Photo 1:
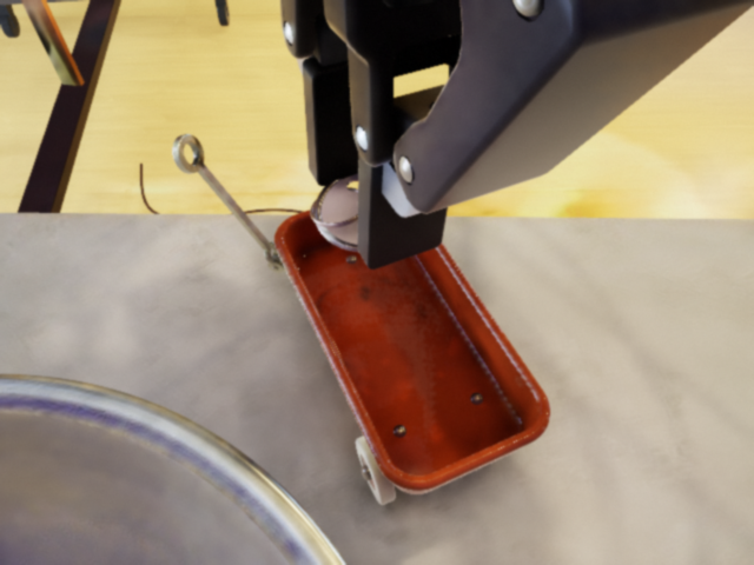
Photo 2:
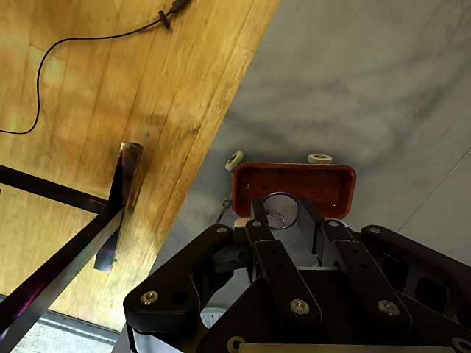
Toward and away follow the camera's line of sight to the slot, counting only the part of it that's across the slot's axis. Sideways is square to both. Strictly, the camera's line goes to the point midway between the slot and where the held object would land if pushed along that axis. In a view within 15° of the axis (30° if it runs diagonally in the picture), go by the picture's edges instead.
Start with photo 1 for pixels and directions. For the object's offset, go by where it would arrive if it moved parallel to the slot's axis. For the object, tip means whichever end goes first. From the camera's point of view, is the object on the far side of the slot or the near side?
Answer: The far side
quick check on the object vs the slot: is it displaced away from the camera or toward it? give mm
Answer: away from the camera, 15 mm
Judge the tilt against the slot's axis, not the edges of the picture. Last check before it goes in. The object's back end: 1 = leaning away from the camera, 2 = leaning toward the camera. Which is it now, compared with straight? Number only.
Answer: 2
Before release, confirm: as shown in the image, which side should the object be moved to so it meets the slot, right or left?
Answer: Right
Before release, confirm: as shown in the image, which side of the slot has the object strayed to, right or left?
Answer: Left
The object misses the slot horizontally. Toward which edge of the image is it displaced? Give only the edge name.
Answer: left
